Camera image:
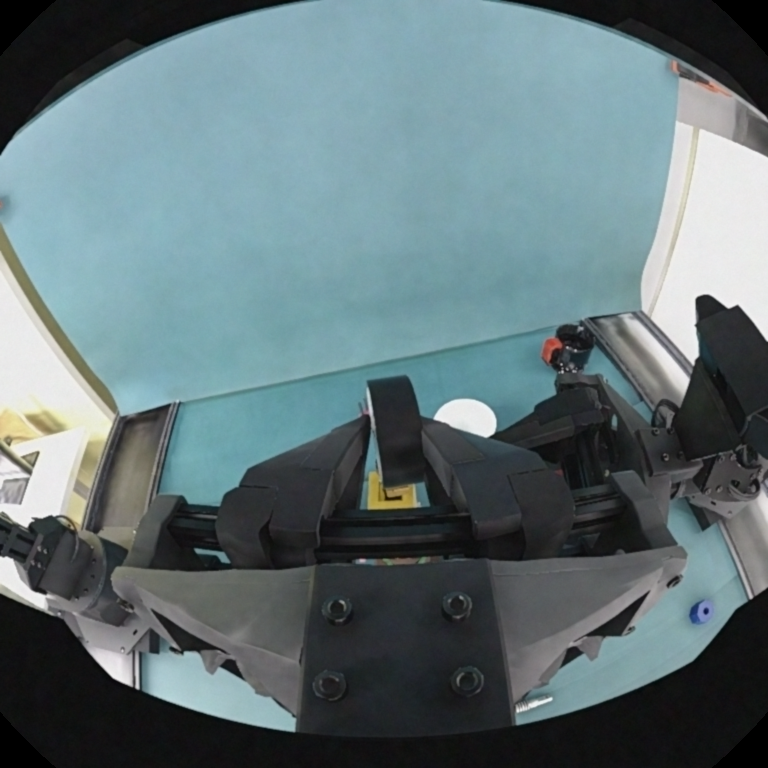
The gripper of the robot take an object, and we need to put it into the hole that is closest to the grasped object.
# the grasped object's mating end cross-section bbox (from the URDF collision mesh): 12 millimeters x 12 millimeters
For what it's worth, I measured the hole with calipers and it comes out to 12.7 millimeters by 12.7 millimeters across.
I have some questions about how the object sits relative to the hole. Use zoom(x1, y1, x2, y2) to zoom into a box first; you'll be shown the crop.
zoom(340, 420, 440, 520)
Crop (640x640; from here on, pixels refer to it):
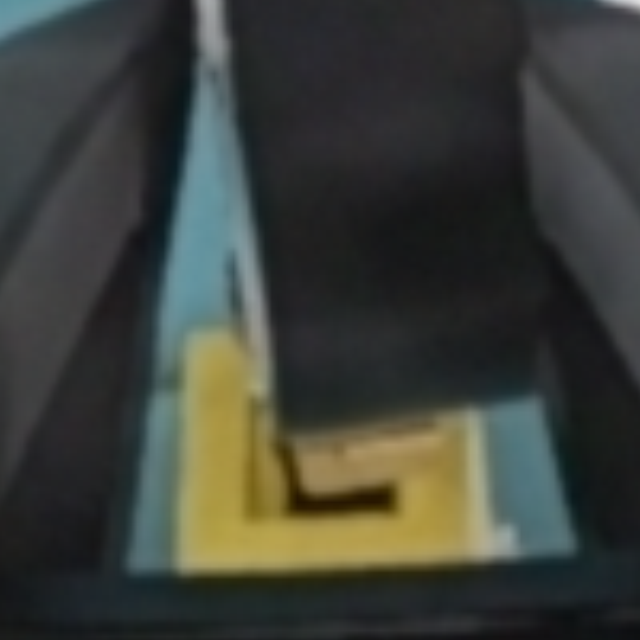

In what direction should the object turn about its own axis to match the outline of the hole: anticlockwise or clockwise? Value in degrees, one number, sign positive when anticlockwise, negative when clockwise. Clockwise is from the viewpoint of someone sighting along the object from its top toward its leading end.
-10.6

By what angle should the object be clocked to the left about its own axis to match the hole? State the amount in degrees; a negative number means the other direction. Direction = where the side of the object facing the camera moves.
10.6

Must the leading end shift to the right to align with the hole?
No

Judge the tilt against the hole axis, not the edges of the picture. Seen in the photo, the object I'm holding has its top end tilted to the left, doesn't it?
No

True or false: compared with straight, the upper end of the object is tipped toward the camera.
False

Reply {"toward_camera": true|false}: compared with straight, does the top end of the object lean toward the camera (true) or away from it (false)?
{"toward_camera": false}

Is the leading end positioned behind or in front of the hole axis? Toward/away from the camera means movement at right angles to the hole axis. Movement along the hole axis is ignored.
In front

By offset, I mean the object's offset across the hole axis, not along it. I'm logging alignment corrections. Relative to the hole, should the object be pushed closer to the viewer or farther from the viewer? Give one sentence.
It should be pushed farther from the viewer.

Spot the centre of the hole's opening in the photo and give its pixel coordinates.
(324, 450)

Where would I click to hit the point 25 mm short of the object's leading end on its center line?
(354, 279)

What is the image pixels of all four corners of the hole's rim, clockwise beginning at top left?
(255, 389), (396, 383), (397, 512), (251, 517)

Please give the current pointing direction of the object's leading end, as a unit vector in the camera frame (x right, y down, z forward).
[0.05, 0.74, 0.67]

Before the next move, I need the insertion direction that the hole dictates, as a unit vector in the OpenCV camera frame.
[0.13, 0.68, 0.72]

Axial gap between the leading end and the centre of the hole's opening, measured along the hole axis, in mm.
5 mm

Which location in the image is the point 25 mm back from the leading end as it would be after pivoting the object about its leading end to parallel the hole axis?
(330, 301)

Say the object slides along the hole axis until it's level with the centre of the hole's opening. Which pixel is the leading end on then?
(367, 463)

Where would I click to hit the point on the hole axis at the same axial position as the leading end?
(318, 424)
